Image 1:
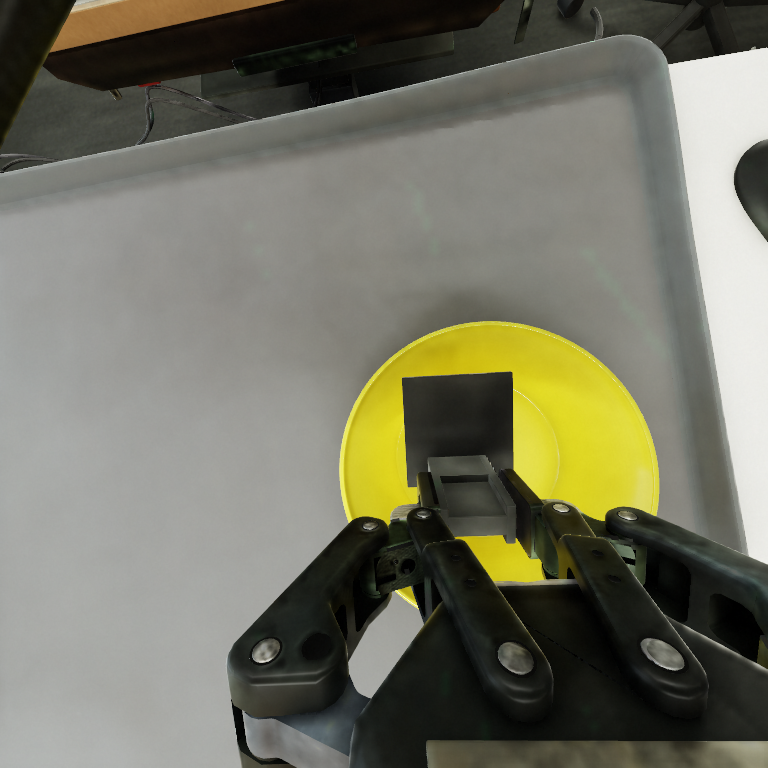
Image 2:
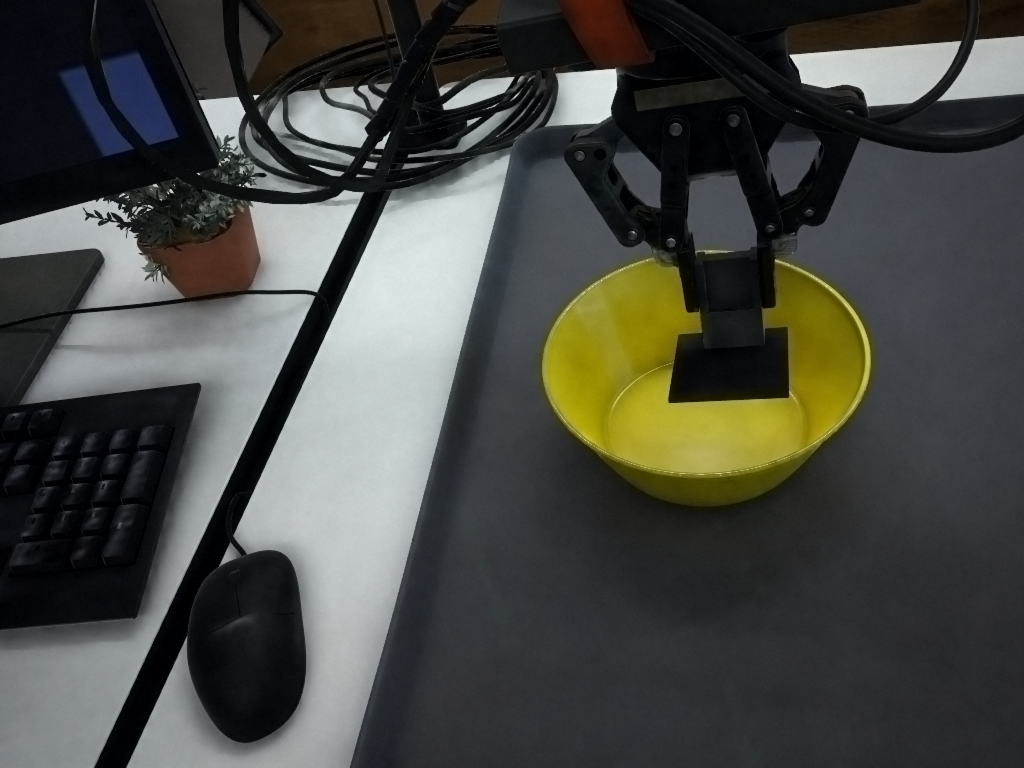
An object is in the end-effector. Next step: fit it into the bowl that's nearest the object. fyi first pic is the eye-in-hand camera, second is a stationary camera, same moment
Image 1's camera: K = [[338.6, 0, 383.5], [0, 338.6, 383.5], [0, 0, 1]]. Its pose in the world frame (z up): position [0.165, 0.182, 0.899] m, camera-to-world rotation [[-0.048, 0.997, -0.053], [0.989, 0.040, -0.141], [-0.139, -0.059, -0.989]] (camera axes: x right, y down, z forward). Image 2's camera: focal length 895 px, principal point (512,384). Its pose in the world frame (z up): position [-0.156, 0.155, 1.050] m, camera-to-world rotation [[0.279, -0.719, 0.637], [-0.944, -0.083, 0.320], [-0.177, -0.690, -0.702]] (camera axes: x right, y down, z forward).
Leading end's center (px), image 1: (457,428)
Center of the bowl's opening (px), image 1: (489,474)
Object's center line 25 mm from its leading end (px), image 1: (466,446)
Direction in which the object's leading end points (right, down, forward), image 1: [0.03, -0.22, 0.98]
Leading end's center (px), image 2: (730,370)
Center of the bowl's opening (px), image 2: (699,349)
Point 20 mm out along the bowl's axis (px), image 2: (698,323)
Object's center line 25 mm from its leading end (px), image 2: (726,327)
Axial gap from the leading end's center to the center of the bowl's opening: 11.8 mm
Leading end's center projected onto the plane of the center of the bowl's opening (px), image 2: (730,386)
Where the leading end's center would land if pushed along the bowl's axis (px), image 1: (455,426)

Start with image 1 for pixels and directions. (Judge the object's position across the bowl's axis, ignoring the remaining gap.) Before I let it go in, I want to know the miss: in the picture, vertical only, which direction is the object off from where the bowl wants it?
Up

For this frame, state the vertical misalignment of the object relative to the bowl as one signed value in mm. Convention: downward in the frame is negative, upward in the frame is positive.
+26.8 mm

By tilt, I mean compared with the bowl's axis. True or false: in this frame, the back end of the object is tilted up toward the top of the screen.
False

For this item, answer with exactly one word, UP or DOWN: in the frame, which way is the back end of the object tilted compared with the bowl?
DOWN

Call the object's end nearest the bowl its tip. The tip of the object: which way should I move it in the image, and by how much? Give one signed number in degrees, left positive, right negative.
-6°

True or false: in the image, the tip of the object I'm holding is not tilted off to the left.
False

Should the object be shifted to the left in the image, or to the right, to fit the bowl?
It should be shifted to the right.

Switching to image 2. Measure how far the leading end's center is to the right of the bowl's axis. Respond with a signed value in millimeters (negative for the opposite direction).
15.8

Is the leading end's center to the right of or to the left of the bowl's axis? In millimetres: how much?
15.8 mm right
